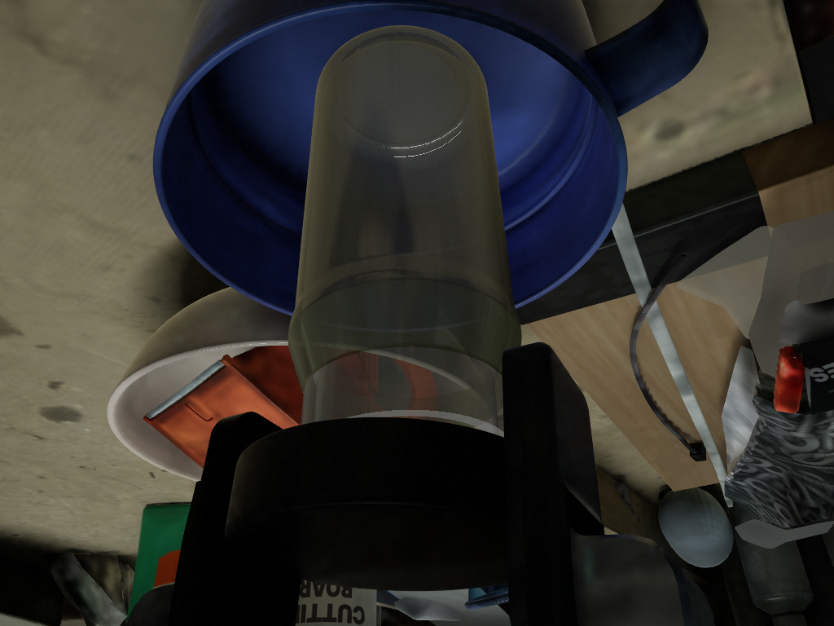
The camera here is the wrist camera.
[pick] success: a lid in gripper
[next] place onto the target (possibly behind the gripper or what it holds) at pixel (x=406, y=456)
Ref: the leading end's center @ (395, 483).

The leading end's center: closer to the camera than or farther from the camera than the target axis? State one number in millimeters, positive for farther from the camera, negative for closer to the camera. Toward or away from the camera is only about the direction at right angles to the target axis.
-16
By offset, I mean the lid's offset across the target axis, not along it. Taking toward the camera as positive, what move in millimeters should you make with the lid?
-16 mm
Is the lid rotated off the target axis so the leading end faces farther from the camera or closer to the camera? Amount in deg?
0°
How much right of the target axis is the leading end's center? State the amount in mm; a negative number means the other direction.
-2
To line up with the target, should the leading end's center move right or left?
Right
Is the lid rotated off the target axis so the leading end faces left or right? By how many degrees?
3° right
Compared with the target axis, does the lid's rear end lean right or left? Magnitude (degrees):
3° left
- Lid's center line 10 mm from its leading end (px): (392, 547)
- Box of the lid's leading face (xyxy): [236, 416, 553, 528]
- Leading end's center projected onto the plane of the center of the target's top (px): (395, 420)
